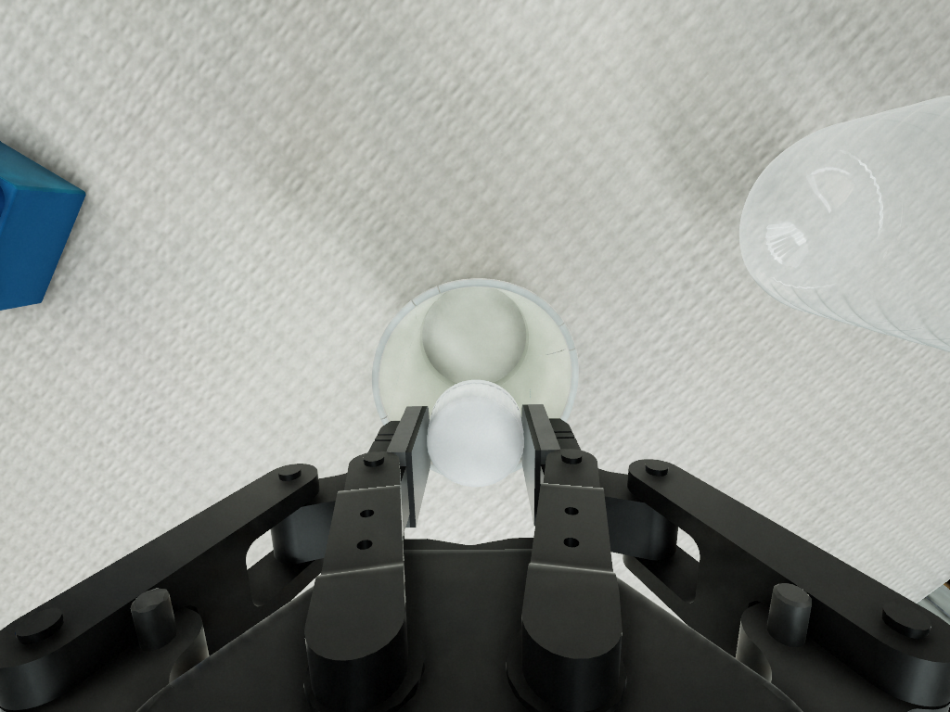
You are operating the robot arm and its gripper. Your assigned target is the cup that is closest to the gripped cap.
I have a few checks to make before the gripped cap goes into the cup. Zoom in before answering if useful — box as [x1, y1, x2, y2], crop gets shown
[290, 210, 690, 610]
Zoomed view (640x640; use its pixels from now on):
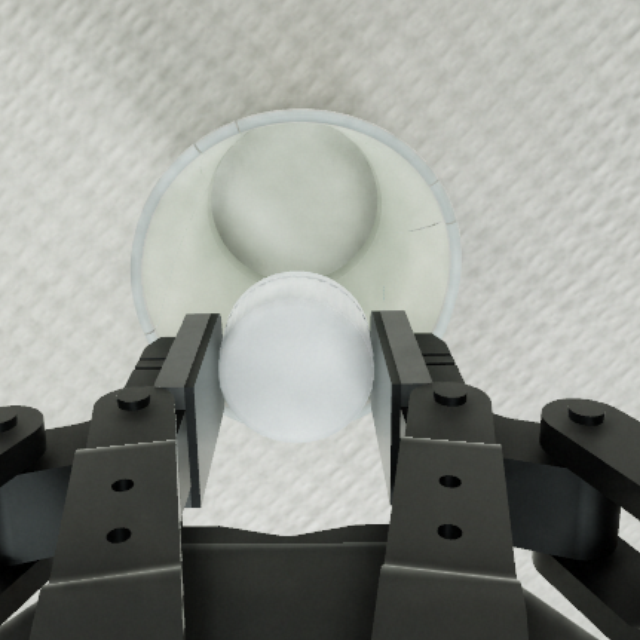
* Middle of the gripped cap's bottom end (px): x=297, y=340
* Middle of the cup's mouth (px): x=299, y=281
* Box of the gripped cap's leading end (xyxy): [224, 271, 369, 407]
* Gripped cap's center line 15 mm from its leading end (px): x=296, y=367
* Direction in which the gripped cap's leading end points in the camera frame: [0.02, -0.23, 0.97]
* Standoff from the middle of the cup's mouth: 1.1 mm
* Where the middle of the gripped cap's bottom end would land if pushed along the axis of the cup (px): x=297, y=338
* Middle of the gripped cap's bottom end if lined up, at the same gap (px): x=300, y=282
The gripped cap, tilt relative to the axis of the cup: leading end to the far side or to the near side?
Far side
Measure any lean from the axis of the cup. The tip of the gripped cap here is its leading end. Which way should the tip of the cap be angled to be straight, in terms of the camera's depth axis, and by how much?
Toward the camera, 2°
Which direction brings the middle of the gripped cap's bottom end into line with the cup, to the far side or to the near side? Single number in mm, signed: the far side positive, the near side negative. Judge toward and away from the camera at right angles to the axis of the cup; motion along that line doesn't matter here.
-13.5
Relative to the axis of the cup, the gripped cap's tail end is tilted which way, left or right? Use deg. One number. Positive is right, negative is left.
-1
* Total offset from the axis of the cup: 13.5 mm
